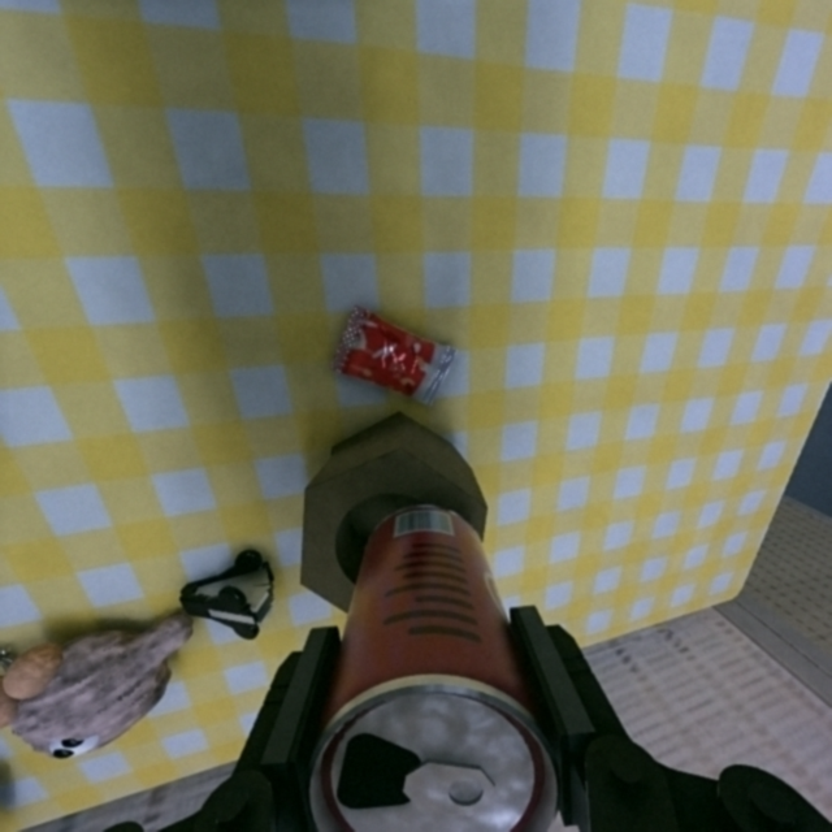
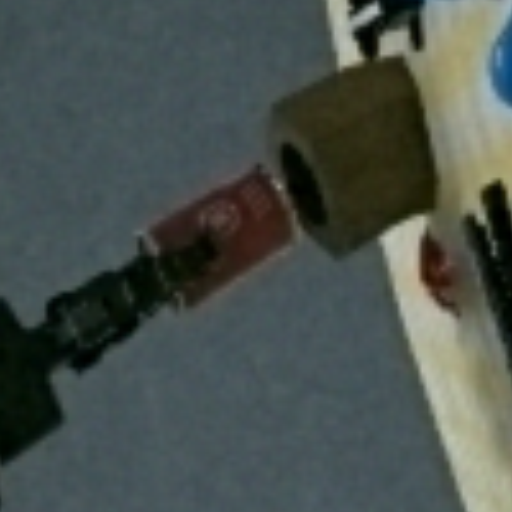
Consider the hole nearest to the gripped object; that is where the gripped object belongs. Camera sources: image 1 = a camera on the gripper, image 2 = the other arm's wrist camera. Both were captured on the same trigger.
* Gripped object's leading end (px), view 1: (424, 559)
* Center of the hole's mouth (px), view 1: (391, 547)
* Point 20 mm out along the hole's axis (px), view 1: (387, 573)
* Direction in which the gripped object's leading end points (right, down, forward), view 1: [0.00, -0.17, 0.99]
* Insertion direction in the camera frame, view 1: [0.01, -0.18, 0.98]
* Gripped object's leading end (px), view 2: (277, 203)
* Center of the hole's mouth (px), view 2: (302, 184)
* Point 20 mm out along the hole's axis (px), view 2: (274, 200)
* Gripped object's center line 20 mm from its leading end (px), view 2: (250, 219)
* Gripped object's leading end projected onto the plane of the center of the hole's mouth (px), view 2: (297, 192)
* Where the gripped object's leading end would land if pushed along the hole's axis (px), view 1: (424, 541)
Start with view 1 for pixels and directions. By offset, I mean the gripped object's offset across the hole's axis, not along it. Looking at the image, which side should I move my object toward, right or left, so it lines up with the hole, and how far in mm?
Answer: Left, 14.7 mm
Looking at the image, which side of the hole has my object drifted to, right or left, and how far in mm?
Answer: Right, 14.7 mm
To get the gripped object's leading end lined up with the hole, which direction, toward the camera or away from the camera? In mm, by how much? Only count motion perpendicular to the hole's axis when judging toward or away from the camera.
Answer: 3.8 mm away
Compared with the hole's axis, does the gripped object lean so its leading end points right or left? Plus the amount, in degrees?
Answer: 1 degree left
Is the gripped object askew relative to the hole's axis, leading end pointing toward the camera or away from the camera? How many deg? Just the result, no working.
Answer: 1 degree away
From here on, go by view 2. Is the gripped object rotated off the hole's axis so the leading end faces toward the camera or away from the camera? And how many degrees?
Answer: 1 degree toward
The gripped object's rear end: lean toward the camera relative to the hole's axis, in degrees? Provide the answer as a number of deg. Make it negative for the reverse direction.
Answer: -1
